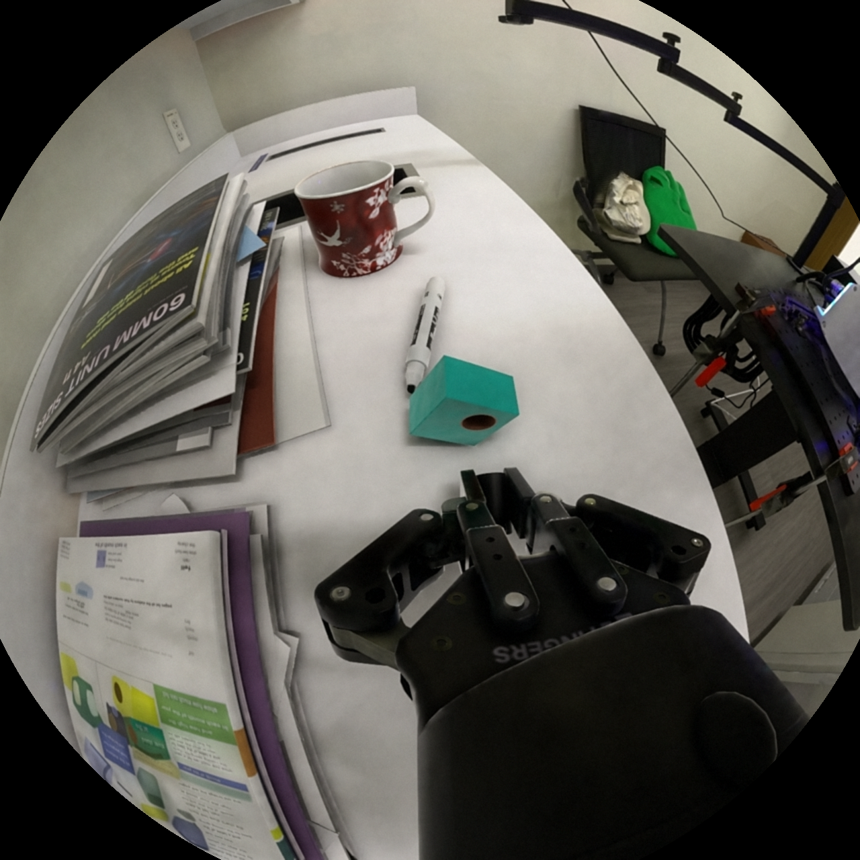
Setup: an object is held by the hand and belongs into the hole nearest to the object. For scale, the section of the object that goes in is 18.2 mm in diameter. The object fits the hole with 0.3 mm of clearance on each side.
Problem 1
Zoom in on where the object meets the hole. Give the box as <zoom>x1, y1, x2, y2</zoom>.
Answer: <zoom>410, 400, 560, 550</zoom>
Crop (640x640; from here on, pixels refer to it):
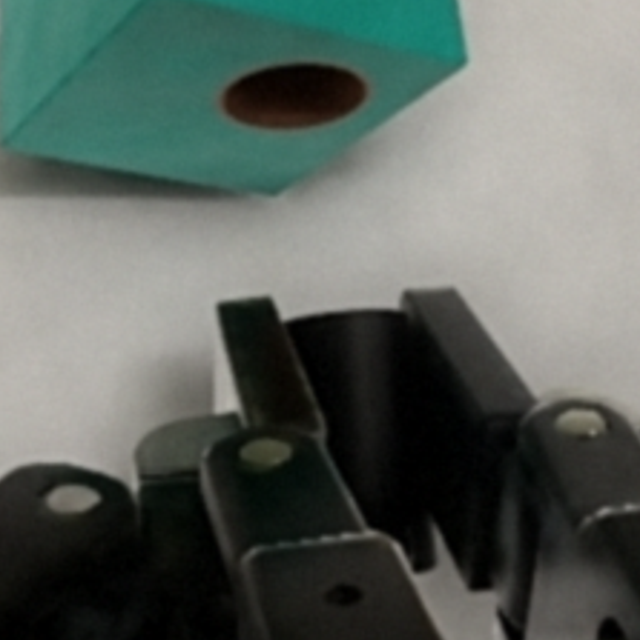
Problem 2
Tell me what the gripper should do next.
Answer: Swing the object's back end 10.7° nearer to the camera, pivoting on its leading end. Shift the object 3.5 mm to the left and 4.5 mm nearer to the camera. Then guide it straight in.
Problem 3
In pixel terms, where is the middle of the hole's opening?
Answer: (294, 97)
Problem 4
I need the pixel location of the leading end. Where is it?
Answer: (342, 317)
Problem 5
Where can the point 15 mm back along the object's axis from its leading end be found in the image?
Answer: (353, 438)
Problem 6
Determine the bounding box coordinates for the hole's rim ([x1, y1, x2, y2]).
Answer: [222, 63, 366, 128]
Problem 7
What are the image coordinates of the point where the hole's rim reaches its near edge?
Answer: (290, 63)
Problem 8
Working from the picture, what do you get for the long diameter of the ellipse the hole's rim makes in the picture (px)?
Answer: 145
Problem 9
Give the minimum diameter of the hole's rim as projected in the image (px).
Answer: 64
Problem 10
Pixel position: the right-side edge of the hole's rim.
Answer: (367, 90)
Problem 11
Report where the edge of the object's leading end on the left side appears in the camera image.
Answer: (276, 324)
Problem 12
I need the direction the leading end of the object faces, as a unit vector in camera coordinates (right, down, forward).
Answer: [-0.06, -0.96, 0.26]
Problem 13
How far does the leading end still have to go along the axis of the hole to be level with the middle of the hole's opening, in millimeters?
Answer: 28.7 mm
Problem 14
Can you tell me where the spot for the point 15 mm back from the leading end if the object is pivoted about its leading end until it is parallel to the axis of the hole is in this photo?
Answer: (352, 435)
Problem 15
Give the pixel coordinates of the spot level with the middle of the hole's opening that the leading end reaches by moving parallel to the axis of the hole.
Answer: (322, 110)
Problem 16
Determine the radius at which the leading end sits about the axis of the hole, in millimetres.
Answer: 5.7
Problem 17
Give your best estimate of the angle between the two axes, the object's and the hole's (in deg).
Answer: 10.7
